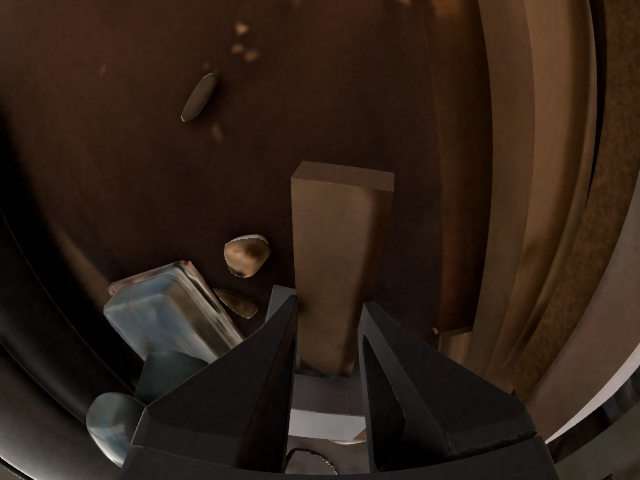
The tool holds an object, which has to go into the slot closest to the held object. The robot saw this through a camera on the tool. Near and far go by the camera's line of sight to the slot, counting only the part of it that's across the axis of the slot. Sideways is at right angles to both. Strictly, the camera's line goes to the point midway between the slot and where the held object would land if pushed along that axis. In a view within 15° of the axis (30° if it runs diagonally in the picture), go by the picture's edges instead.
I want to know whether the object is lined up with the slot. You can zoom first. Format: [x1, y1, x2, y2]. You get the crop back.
[250, 240, 480, 470]
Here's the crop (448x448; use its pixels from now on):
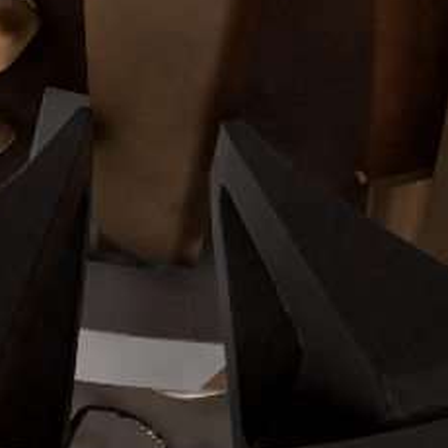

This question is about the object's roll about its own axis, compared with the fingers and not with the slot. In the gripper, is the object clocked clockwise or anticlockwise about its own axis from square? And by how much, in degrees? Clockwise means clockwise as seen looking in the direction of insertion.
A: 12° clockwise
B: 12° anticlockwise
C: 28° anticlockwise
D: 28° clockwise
A

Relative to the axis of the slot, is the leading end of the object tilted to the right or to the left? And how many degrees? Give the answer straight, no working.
right, 10°

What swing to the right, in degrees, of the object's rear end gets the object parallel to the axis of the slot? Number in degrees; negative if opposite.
+10

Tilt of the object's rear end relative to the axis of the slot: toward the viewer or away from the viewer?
toward

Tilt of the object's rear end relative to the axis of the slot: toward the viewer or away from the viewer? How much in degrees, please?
toward, 14°

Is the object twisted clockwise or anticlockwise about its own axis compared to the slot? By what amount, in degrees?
clockwise, 11°

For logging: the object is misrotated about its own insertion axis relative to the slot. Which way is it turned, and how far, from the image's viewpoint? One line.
clockwise 11 degrees

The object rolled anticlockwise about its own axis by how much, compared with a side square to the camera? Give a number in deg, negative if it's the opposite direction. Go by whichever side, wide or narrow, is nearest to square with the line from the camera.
-7
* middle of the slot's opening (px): (126, 249)
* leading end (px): (150, 242)
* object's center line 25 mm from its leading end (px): (155, 199)
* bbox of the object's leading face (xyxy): [98, 216, 201, 269]
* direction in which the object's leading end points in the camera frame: [-0.02, 0.77, 0.64]
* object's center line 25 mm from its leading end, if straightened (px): (179, 189)
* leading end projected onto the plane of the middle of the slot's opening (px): (144, 253)
